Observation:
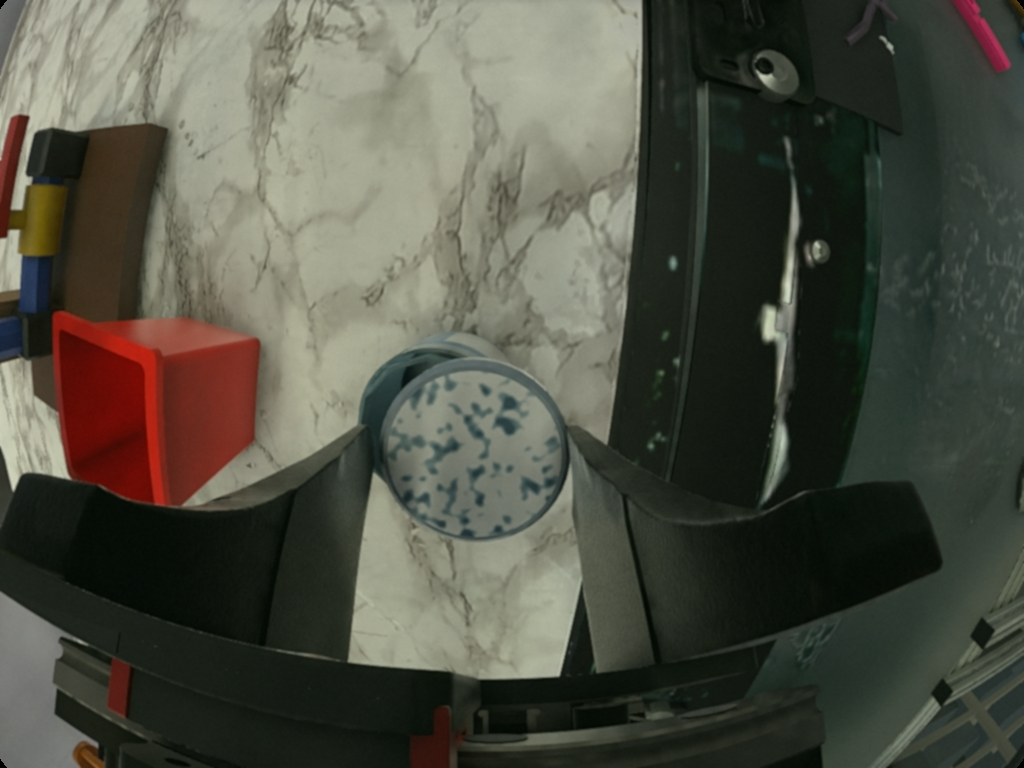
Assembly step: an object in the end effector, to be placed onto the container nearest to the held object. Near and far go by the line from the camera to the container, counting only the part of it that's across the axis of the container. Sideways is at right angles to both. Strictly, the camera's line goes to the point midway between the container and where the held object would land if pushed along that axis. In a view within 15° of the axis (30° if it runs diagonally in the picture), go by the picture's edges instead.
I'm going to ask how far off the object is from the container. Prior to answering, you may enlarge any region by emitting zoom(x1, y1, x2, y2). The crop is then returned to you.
zoom(260, 290, 650, 680)
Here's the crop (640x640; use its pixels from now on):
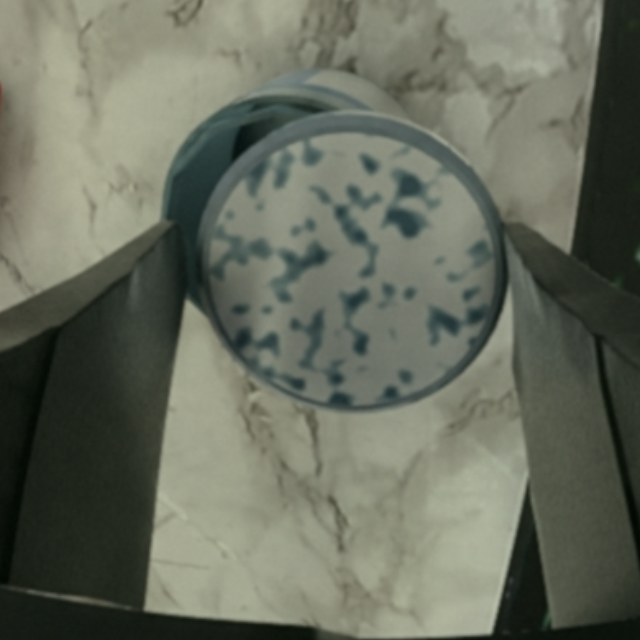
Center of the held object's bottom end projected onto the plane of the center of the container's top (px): [356, 252]
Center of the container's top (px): [277, 239]
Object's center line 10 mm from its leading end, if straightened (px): [346, 279]
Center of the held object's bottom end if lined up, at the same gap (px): [272, 247]
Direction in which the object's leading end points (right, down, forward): [-0.03, -0.14, 0.99]
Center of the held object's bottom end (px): [353, 261]
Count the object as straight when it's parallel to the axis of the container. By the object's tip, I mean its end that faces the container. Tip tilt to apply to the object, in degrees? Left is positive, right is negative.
-2°
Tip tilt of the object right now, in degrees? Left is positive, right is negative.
+2°
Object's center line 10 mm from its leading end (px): [350, 275]
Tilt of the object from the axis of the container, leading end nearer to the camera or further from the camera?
Further
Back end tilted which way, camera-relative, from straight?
Toward the camera.
